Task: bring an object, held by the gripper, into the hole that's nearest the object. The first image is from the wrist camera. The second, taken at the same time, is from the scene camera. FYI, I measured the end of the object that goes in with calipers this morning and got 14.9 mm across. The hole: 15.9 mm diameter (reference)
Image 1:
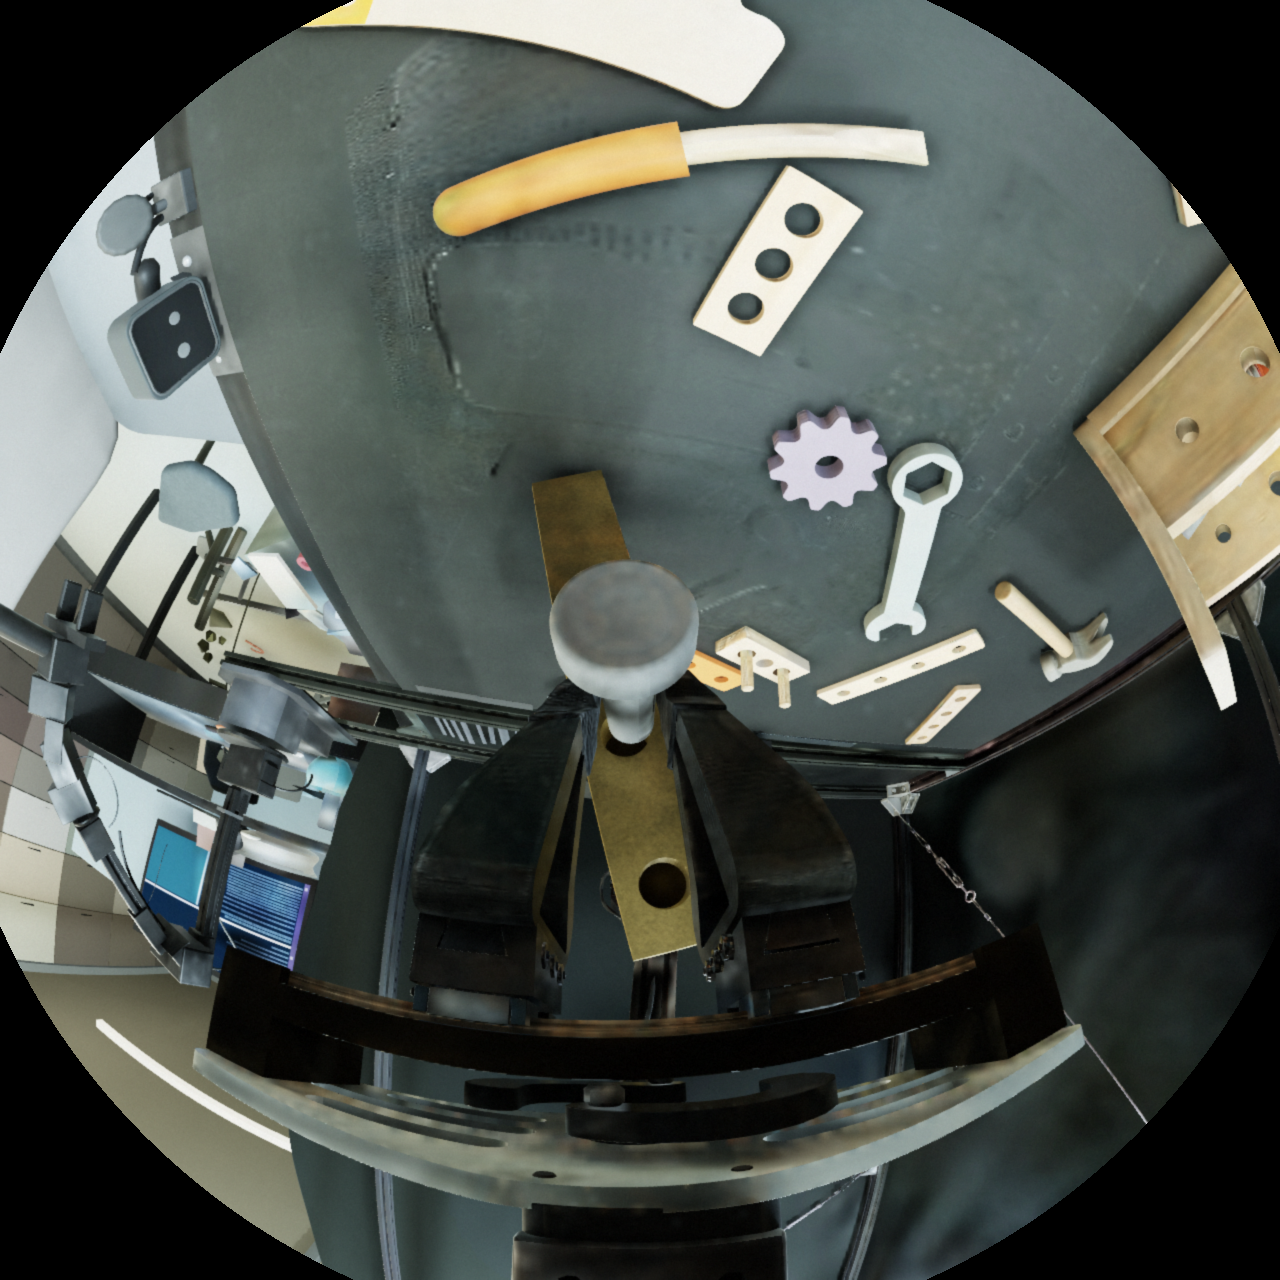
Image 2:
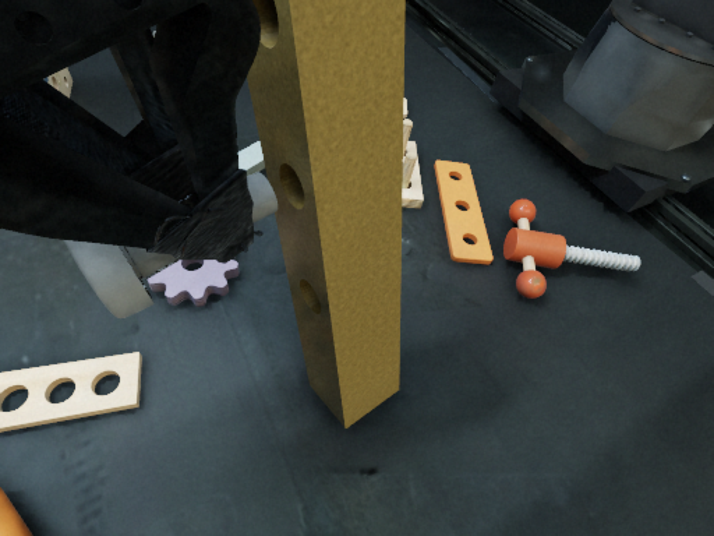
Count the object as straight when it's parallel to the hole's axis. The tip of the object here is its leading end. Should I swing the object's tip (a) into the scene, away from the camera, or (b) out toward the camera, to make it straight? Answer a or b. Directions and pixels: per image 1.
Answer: a
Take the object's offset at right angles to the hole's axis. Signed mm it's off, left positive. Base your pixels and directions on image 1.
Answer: -2 mm
